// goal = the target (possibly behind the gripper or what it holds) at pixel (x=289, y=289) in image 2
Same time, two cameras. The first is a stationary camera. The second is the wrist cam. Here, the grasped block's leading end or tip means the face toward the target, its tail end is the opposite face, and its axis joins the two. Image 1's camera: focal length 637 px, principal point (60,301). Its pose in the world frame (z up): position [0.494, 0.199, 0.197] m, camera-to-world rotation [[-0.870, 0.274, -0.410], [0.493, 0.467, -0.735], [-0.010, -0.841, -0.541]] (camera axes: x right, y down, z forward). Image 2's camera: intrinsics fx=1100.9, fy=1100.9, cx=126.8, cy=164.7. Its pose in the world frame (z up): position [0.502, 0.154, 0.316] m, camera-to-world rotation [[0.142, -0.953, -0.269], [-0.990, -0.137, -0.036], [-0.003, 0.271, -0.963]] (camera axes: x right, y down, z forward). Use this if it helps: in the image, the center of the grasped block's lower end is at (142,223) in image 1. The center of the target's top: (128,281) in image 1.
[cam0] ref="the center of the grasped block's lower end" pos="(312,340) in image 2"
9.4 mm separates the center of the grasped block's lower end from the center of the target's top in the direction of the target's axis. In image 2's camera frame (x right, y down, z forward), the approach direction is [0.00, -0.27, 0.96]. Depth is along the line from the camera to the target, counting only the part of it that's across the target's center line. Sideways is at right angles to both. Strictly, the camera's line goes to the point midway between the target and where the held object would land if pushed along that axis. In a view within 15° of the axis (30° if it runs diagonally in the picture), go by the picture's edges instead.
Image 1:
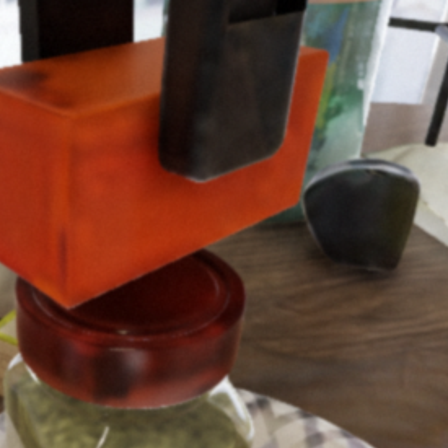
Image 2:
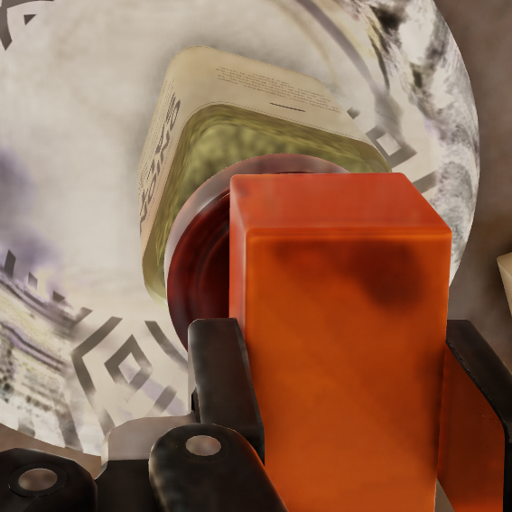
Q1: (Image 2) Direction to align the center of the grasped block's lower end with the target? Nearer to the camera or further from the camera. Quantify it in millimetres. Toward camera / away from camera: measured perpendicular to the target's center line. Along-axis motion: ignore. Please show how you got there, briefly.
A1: Image 2: leading end at (312,340), target at (289,289)
Image 1: leading end at (142,223), target at (128,281)
Let g be the gap along the axis, d the offset away from image 2's camera, and s the offset to the right in image 2
s ≈ 0.6 mm
In image 2 it looks 9.1 mm out along the axis: 0.4 g + 0.92 d = 9.1
In image 1 it looks 11.0 mm out along the axis: 0.86 g + 0.47 d + 0.21 s = 11.0
Solving: g = 9.5 mm, d = 5.8 mm
Answer: 5.8 mm nearer
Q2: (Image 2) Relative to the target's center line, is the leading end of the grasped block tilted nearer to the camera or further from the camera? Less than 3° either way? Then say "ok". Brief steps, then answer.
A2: If it were straight, the grasped block would be seen about 26° from end-on
It's seen about 26° from end-on
Its tail end leans 26 - 26 = 0°
Answer: ok
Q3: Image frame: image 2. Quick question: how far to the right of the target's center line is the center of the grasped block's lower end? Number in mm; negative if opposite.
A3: 0.6
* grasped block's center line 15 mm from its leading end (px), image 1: (147,146)
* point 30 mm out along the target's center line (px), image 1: (137,124)
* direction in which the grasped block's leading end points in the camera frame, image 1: [0.01, 0.84, 0.55]
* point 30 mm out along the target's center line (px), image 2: (317,365)
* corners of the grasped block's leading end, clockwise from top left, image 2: (229,172), (405,170), (388,493), (227,495)
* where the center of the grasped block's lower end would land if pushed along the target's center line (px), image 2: (303,317)
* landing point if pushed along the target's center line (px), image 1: (139,267)
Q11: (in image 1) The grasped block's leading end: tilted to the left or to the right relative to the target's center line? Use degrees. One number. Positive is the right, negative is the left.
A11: 0
